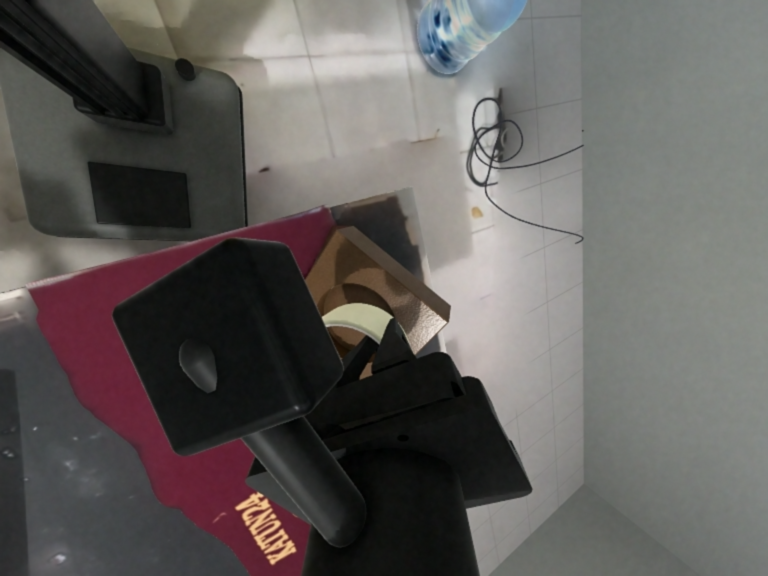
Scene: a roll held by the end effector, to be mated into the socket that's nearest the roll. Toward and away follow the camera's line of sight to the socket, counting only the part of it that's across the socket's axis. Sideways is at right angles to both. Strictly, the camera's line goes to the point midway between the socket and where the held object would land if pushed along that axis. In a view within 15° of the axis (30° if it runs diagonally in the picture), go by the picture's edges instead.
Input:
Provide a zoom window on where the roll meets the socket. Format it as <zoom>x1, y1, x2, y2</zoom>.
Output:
<zoom>290, 230, 490, 430</zoom>
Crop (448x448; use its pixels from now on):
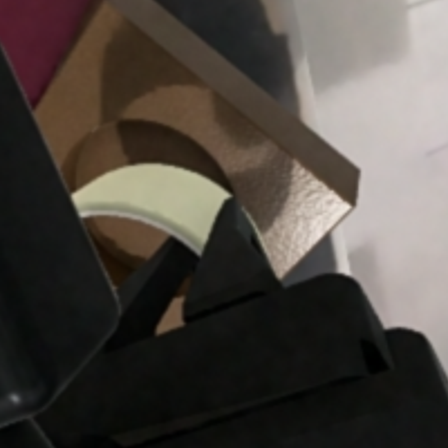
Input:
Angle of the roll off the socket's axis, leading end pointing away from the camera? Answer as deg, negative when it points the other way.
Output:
9
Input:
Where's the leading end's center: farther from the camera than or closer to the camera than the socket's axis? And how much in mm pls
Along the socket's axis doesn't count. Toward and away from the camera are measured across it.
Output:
closer, 14.2 mm
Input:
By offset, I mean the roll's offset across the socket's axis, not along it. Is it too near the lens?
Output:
Yes
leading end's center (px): [157, 274]
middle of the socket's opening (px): [144, 213]
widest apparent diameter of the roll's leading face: 228 px
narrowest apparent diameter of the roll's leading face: 206 px
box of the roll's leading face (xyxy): [51, 164, 270, 379]
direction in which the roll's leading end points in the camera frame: [0.19, -0.16, 0.97]
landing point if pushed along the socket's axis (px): [195, 219]
